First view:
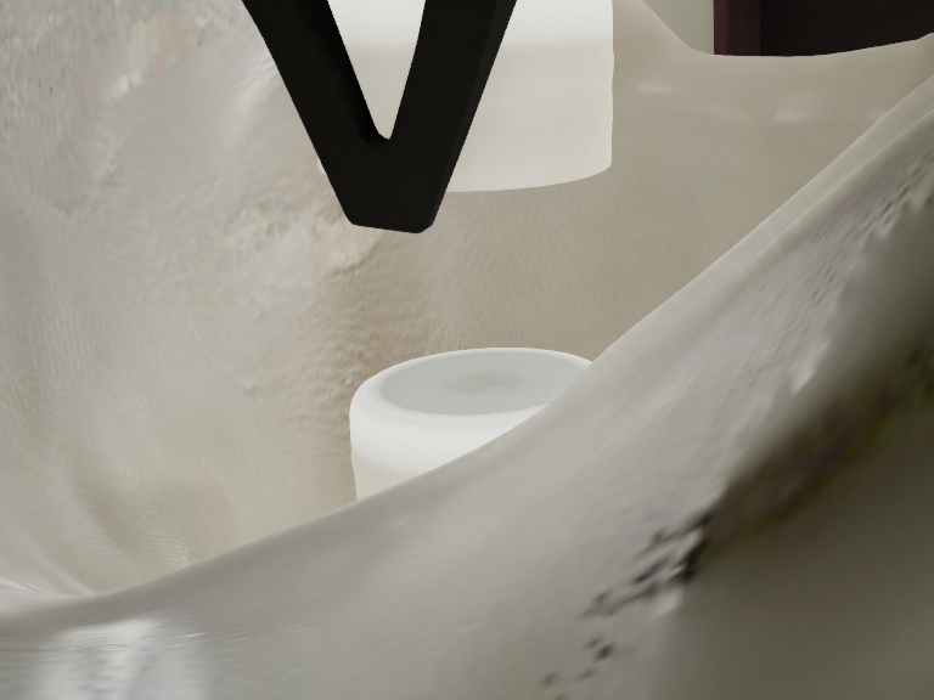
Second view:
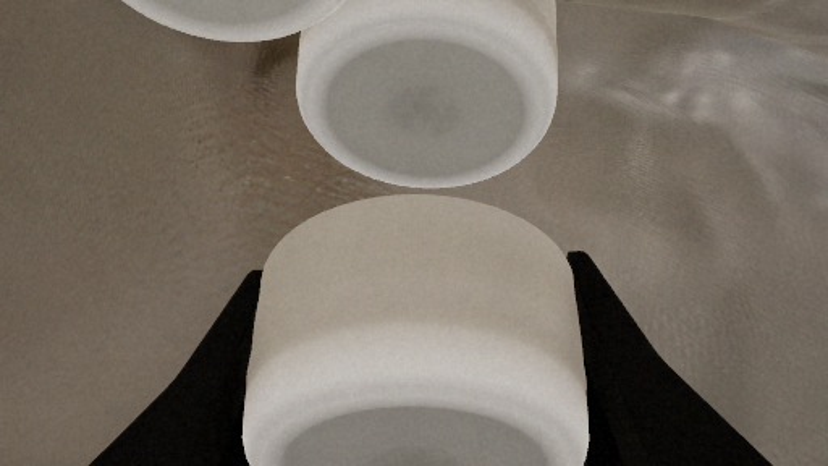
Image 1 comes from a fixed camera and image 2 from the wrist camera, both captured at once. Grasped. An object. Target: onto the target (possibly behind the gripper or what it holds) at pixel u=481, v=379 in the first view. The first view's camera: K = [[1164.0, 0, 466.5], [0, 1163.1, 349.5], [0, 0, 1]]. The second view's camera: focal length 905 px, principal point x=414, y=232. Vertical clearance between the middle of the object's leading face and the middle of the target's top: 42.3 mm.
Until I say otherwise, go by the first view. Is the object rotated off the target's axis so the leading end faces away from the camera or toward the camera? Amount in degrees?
away, 3°
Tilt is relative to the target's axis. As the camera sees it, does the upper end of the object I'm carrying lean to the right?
Yes
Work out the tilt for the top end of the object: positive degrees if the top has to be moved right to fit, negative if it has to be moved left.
-3°
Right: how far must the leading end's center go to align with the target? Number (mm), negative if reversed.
0.0
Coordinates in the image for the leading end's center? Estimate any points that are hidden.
x=464, y=161
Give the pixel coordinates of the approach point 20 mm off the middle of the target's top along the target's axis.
x=473, y=279
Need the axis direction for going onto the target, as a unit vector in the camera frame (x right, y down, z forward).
[0.08, 0.96, 0.28]
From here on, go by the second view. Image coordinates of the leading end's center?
x=417, y=298
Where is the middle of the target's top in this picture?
x=426, y=115
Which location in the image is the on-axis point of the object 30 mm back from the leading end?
x=415, y=460
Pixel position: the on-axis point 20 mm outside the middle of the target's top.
x=423, y=195
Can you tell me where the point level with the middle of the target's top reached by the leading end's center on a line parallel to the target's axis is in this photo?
x=425, y=116
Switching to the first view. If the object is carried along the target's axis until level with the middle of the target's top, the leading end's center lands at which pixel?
x=481, y=379
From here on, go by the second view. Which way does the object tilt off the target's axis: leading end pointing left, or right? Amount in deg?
left, 1°
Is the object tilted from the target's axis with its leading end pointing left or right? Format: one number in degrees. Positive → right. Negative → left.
-1
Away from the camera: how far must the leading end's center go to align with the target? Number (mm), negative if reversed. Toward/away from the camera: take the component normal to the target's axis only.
-0.1
